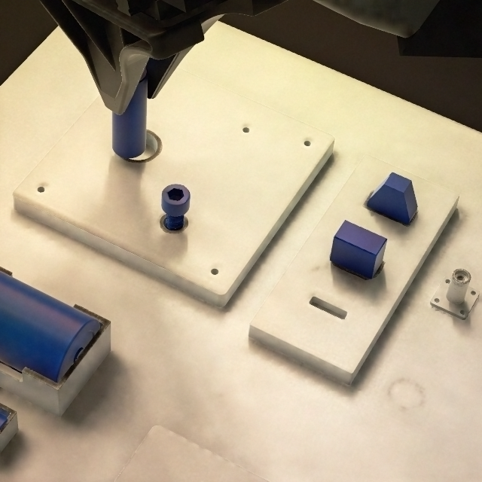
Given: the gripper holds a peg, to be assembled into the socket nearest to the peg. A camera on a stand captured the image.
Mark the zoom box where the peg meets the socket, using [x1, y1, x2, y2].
[80, 50, 220, 190]
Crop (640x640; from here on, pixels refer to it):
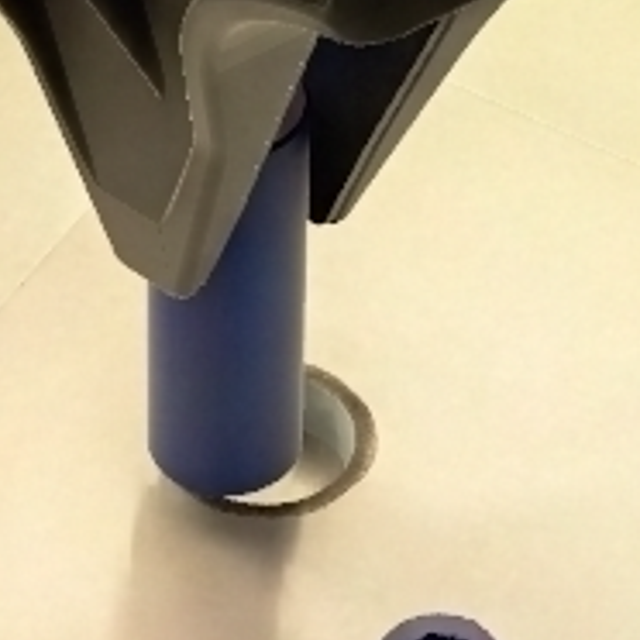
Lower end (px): (224, 441)
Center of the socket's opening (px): (264, 437)
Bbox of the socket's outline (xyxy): [173, 370, 355, 504]
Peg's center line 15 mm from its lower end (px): (225, 340)
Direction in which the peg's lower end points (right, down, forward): [-0.07, 0.61, 0.79]
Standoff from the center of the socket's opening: 5 mm
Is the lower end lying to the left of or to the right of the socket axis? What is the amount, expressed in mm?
4 mm left
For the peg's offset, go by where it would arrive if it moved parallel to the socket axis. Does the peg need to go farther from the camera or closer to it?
Farther from the camera, by 5 mm.
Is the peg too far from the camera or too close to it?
Too close to the camera, by 5 mm.
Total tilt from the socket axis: 1 degree
